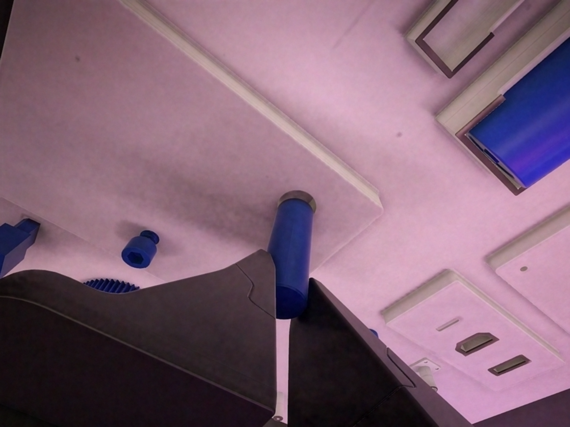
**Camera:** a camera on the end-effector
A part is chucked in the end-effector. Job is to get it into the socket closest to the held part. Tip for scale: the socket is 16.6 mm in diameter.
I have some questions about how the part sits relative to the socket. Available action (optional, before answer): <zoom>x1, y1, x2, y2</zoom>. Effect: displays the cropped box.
<zoom>200, 130, 390, 320</zoom>
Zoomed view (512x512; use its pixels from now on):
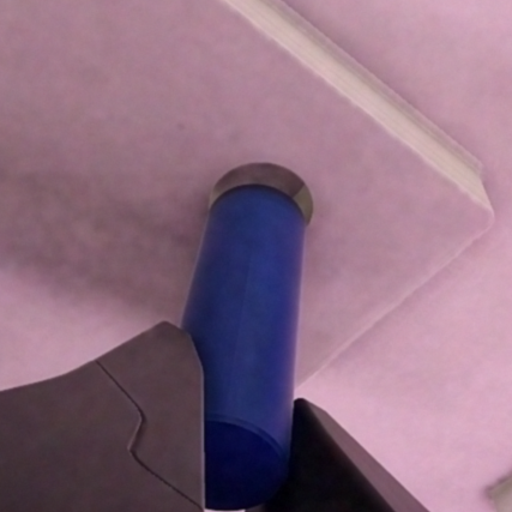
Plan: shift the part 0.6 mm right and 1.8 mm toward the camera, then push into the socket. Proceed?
No. Swing the part's back end 4° right, pivoting on its leading end. Then make that move, and slide it straight in.
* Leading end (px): (256,225)
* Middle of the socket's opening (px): (260,208)
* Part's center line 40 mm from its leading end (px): (227,405)
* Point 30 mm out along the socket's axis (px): (258,328)
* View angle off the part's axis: 34°
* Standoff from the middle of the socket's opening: 2.3 mm
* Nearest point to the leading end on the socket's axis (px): (260,215)
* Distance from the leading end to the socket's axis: 1.9 mm
